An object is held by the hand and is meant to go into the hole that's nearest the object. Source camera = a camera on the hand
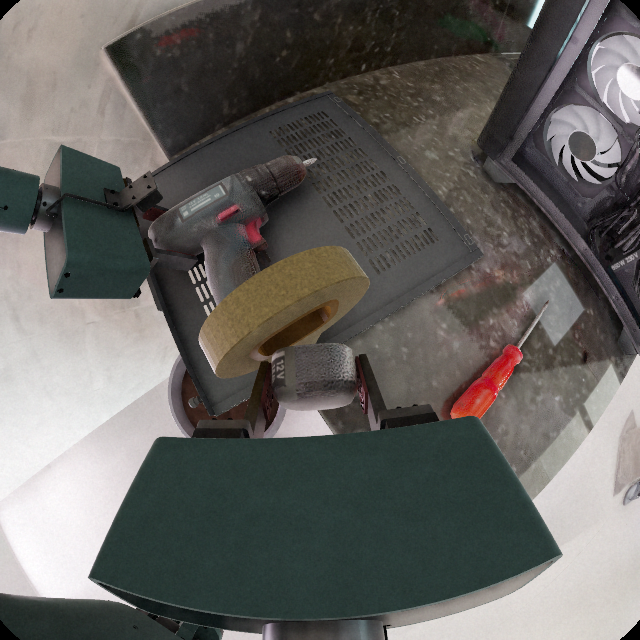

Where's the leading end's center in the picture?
[313, 359]
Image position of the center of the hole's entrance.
[296, 332]
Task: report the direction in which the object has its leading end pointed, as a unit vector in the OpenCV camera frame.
[-0.07, -0.86, 0.50]
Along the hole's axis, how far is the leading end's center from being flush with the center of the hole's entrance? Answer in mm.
21.4 mm
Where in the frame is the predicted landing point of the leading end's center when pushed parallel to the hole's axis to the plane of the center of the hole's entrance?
[296, 332]
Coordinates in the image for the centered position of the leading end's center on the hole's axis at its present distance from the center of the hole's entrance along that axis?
[312, 359]
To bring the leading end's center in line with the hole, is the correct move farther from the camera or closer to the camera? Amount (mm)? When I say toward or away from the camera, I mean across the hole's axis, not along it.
Unclear from this view: probably between 7.0 mm closer and 7.0 mm farther. A closer look or another angle would help.
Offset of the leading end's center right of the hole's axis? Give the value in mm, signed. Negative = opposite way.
0.3
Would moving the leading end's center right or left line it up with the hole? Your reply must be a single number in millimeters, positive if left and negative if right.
0.3
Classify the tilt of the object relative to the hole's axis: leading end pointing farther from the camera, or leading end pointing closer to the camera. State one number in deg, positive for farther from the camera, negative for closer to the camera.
19
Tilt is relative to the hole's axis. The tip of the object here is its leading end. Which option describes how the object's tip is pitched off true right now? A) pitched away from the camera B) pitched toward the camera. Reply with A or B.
A
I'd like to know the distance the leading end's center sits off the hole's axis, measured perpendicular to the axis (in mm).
0.3 mm
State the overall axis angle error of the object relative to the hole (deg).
32°
